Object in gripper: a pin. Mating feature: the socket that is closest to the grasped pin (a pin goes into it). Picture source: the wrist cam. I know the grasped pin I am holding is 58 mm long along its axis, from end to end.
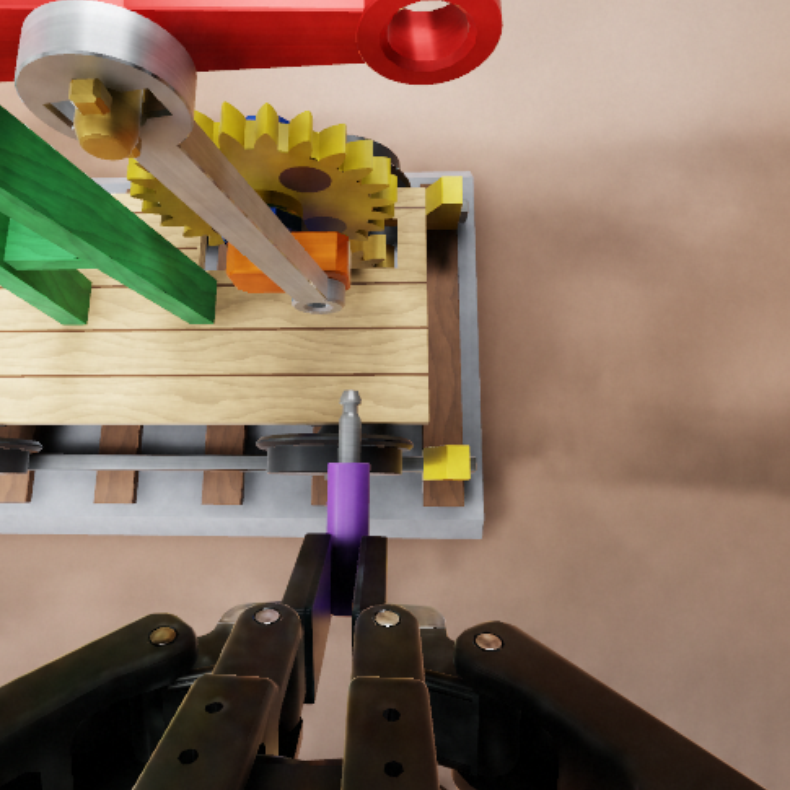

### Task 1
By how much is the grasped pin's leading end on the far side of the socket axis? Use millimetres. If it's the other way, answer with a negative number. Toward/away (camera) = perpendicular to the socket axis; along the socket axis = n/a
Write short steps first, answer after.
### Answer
Leading end at (350, 390), socket at (318, 307)
Gap along the axis ≈ 23.3 mm
Pushed straight in, it lands at (351, 309)
Its miss has a component of 1.9 px farther from the camera
Scale that way ≈ 0.99 px/mm
Offset = 1.9 / 0.99 = 1.9 mm
=> +1.9
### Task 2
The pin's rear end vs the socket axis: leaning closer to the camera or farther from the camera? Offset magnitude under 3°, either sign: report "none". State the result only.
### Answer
none
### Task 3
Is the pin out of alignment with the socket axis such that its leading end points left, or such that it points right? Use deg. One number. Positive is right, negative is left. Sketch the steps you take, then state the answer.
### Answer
Leading end at (350, 390)
50 mm back along its center line: (347, 580)
If it were straight, that would be at (348, 581)
The difference has a component of 1.6 px left
At about 3.84 px/mm, that's 1.6 / 3.84 = 0.4 mm
Its rear end leans asin(0.4 / 50) = 0° that way
=> 0
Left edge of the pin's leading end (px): (341, 390)
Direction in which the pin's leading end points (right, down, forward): [0.01, -0.98, 0.19]
